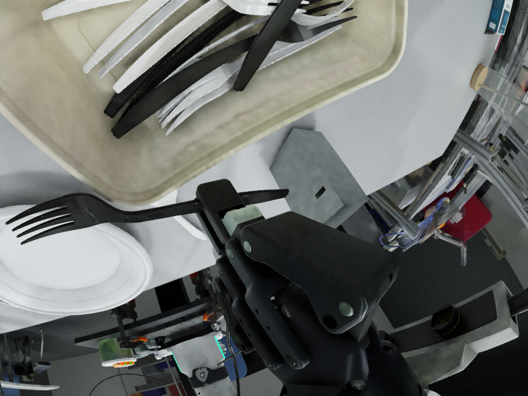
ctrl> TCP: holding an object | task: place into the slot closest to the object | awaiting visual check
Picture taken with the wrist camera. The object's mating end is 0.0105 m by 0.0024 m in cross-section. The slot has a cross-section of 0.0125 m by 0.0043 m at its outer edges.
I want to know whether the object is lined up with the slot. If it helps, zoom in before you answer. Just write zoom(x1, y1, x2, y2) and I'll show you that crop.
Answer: zoom(210, 120, 340, 250)
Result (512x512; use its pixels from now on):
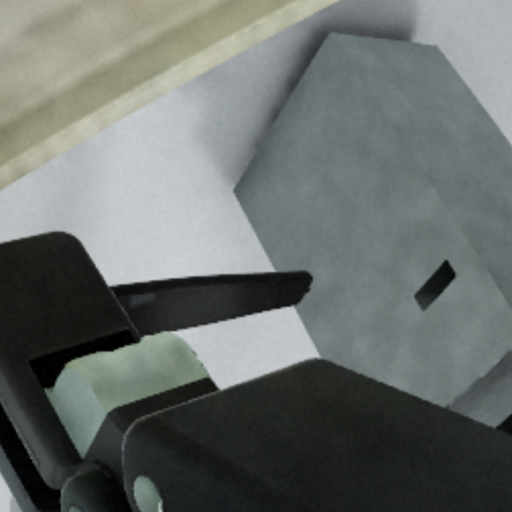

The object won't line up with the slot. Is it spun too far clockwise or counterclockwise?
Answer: It's spun 6° too far counterclockwise.

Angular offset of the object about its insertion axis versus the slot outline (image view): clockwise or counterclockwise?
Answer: counterclockwise

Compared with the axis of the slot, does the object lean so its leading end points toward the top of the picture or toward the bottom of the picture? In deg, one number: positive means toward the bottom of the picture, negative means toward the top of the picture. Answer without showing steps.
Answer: -2

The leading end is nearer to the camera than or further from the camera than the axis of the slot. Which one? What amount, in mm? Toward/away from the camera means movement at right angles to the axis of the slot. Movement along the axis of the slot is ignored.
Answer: 3.3 mm further

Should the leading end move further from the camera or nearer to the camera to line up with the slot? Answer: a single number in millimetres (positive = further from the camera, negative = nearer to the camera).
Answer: -3.3

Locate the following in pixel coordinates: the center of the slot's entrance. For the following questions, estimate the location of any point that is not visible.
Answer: (434, 286)

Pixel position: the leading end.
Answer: (307, 287)

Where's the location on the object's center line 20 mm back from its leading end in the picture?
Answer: (217, 301)

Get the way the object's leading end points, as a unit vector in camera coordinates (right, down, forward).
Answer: [0.83, -0.14, 0.54]

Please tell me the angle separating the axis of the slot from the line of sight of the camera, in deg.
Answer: 43

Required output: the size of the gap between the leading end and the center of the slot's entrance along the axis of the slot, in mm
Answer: 30.3

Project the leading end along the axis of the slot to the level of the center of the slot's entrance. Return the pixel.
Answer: (422, 274)
